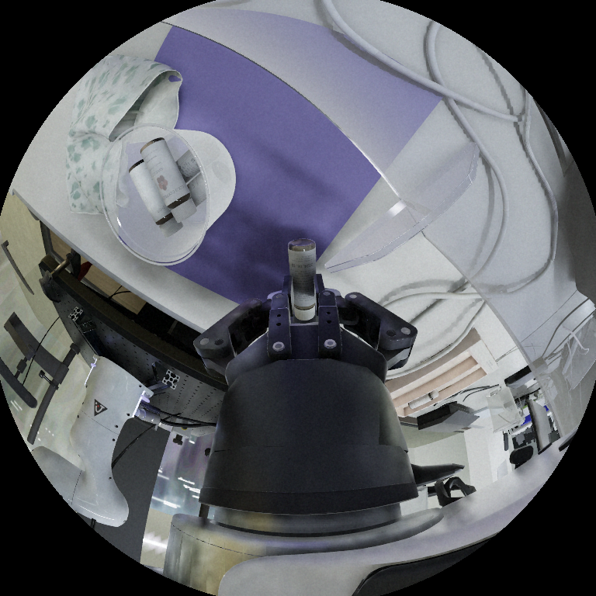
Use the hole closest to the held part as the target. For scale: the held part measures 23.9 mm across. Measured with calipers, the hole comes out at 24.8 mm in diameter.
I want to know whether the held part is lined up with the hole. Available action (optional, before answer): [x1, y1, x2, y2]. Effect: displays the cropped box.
[230, 220, 340, 330]
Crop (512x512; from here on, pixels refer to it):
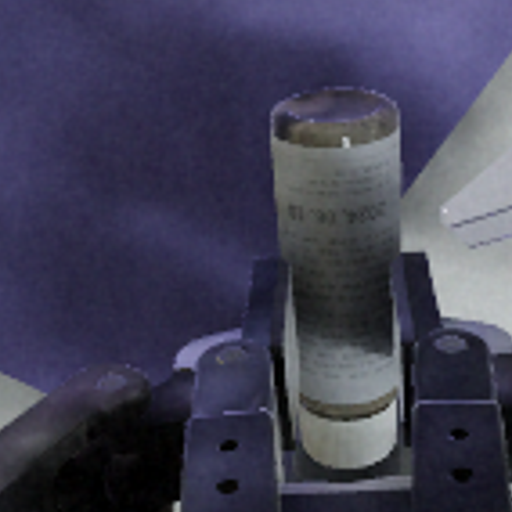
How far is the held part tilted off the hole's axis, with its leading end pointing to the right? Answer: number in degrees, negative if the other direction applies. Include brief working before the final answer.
Leading end at (349, 440)
50 mm back along its center line: (340, 239)
If it were straight, that would be at (342, 255)
The difference has a component of 1.5 px to the left
At about 5.18 px/mm, that's 1.5 / 5.18 = 0.3 mm
Its tail end leans asin(0.3 / 50) = 0° that way
Answer: 0
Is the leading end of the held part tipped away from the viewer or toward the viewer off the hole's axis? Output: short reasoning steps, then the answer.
If it were straight, the held part would be seen about 45° from end-on
It's seen about 51° from end-on
Its tail end leans 51 - 45 = 6° away from the viewer, so its leading end points toward the viewer
Answer: toward
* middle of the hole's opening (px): (347, 459)
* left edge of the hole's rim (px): (292, 460)
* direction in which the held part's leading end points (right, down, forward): [0.05, 0.83, 0.56]
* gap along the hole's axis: 5.4 mm
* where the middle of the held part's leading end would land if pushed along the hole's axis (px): (349, 456)
